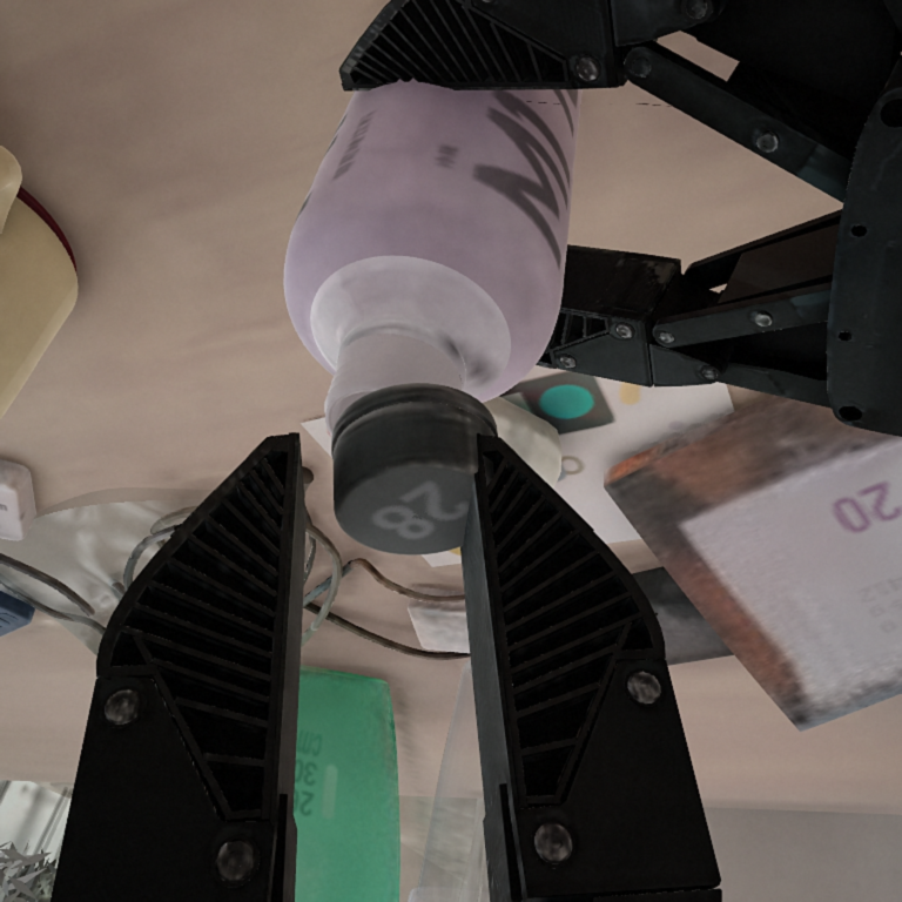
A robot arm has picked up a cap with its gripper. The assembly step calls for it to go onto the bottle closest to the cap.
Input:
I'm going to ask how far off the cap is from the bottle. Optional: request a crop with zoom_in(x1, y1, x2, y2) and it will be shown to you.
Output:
zoom_in(250, 260, 550, 560)
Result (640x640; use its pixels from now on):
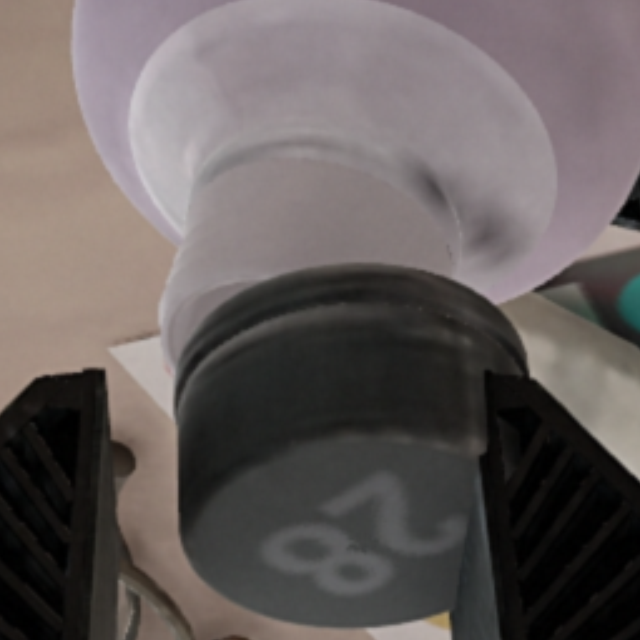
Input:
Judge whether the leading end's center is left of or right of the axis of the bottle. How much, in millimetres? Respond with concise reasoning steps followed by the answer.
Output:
Leading end at (352, 378), bottle at (290, 362)
Gap along the axis ≈ 3.9 mm
Pushed straight on, it lands at (359, 345)
Its miss has a component of 63.5 px right
Scale that way ≈ 11.2 px/mm
Offset = 63.5 / 11.2 = 5.7 mm
=> right, 5.7 mm
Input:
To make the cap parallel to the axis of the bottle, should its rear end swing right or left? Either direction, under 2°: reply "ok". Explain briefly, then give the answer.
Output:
Leading end at (352, 378)
10 mm back along its center line: (357, 471)
If it were straight, that would be at (331, 469)
The difference has a component of 26.4 px right
At about 11.98 px/mm, that's 26.4 / 11.98 = 2.2 mm
Its rear end leans asin(2.2 / 10) = 13° that way, so its leading end points left
=> left
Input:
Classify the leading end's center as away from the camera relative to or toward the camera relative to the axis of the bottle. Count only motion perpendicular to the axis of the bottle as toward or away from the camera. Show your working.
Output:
Leading end at (352, 378), bottle at (290, 362)
Gap along the axis ≈ 3.9 mm
Pushed straight on, it lands at (359, 345)
Its miss has a component of 33.4 px toward the camera
Scale that way ≈ 7.07 px/mm
Offset = 33.4 / 7.07 = 4.7 mm
=> toward
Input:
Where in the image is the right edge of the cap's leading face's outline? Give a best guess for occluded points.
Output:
(522, 391)
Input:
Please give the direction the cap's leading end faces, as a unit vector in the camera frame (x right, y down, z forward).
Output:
[-0.08, -0.79, 0.61]
